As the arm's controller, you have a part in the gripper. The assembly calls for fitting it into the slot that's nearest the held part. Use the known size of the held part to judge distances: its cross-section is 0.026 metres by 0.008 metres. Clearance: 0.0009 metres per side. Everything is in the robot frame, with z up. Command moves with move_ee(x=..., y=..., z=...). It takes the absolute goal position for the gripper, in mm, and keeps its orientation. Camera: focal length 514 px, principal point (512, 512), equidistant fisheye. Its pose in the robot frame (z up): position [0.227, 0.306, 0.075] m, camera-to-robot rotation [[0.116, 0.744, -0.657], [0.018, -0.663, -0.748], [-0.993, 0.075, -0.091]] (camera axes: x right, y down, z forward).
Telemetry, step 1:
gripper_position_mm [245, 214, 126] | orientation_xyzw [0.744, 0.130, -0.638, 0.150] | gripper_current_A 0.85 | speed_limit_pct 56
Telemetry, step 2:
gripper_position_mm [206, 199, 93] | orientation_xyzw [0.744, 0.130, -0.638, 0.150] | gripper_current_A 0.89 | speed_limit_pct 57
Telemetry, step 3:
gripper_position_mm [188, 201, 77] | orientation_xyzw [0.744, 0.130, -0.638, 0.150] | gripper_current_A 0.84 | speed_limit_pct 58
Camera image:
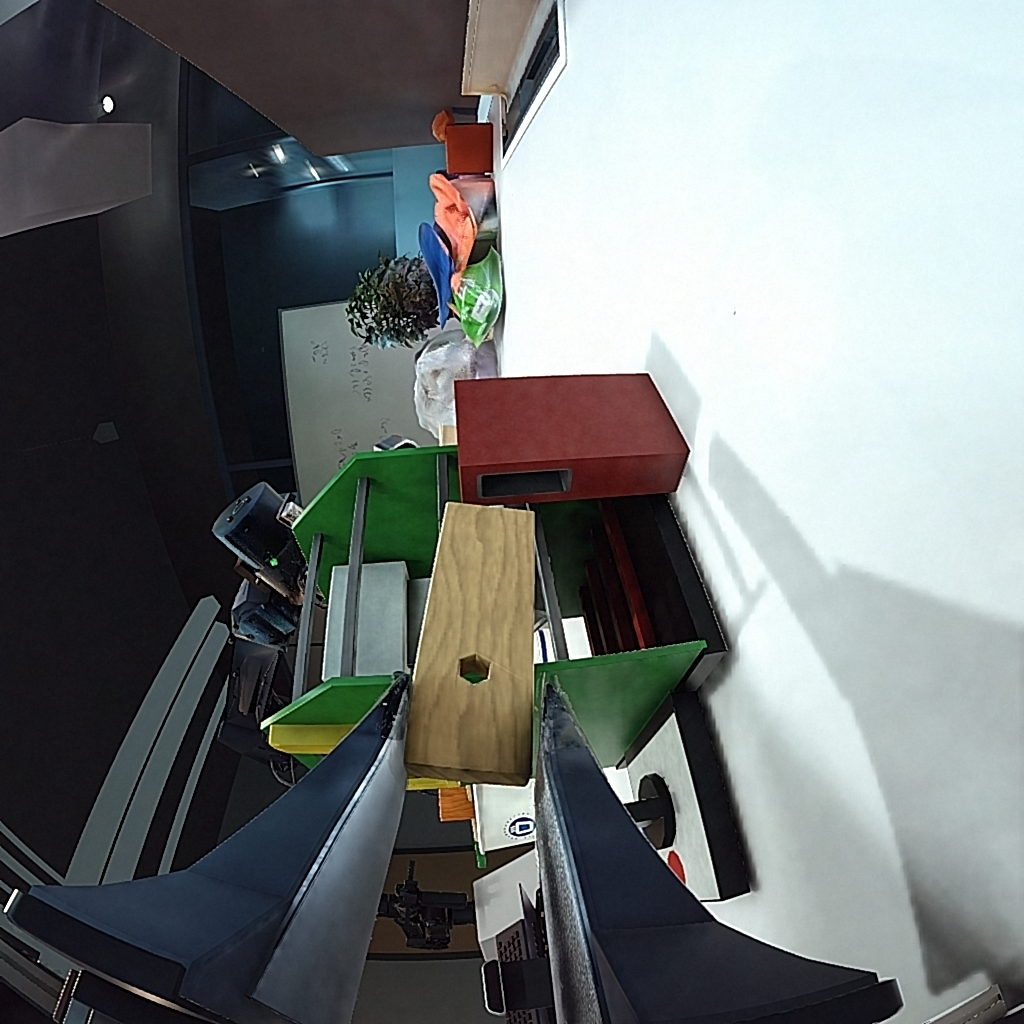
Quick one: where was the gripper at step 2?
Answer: [206, 199, 93]
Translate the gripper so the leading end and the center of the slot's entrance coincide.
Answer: move_ee(x=174, y=200, z=64)
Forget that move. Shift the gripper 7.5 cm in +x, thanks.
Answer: move_ee(x=263, y=201, z=77)
